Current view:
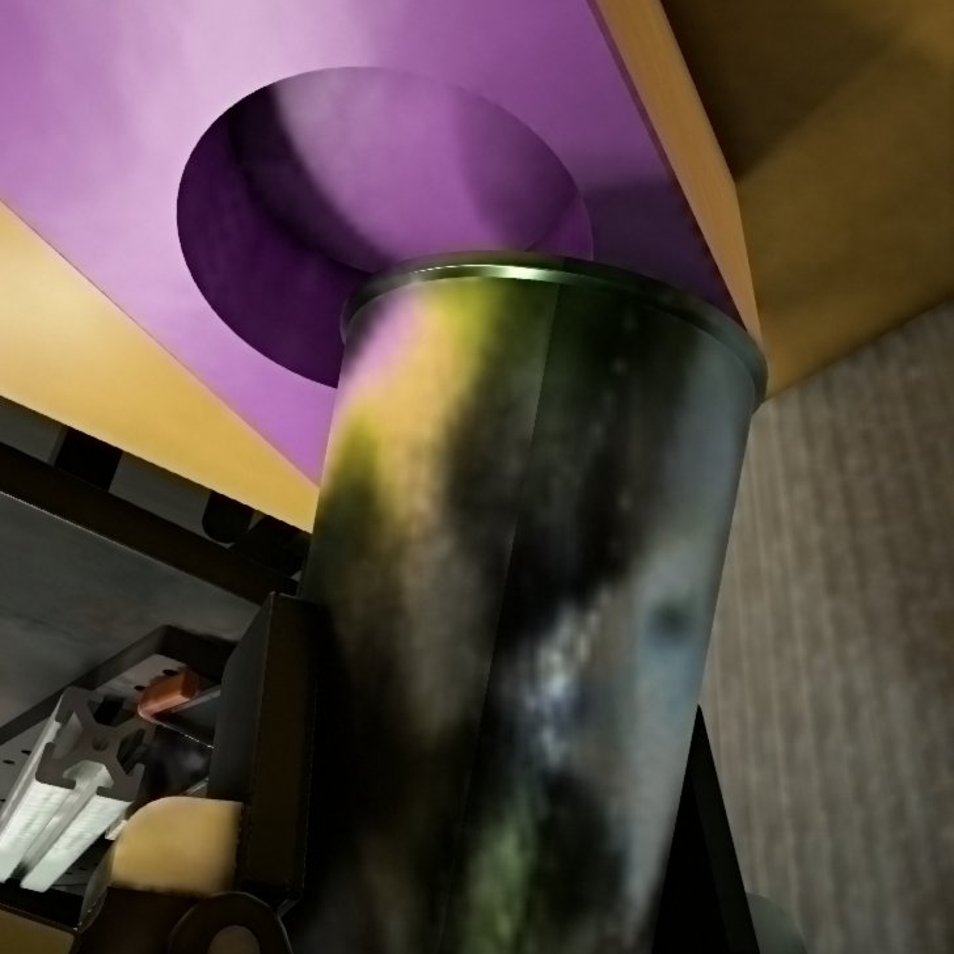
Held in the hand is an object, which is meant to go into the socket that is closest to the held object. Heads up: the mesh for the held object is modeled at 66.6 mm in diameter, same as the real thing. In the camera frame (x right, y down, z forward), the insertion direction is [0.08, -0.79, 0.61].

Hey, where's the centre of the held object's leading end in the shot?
(547, 362)

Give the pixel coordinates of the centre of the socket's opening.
(384, 261)

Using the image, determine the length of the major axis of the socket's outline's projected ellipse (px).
421 px

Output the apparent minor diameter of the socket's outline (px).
326 px

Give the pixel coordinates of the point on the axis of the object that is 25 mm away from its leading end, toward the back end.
(520, 512)

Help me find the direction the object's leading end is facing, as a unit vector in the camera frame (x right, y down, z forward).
[0.19, -0.94, 0.29]

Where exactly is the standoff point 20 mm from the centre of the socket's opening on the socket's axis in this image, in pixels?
(368, 348)

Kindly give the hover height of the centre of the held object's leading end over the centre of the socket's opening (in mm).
14.0 mm

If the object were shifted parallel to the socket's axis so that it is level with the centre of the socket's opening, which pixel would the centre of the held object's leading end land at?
(549, 302)

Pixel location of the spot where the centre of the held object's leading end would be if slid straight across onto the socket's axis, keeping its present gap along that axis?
(373, 321)

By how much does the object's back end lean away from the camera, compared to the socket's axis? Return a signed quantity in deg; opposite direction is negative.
20.8

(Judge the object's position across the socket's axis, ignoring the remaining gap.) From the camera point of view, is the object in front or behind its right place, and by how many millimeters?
Behind, 5.3 mm

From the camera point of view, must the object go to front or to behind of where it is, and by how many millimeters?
To front, 5.3 mm

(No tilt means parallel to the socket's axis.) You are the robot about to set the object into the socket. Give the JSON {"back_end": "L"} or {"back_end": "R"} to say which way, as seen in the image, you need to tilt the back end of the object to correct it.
{"back_end": "R"}

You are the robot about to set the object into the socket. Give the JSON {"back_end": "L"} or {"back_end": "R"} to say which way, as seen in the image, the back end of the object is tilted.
{"back_end": "L"}
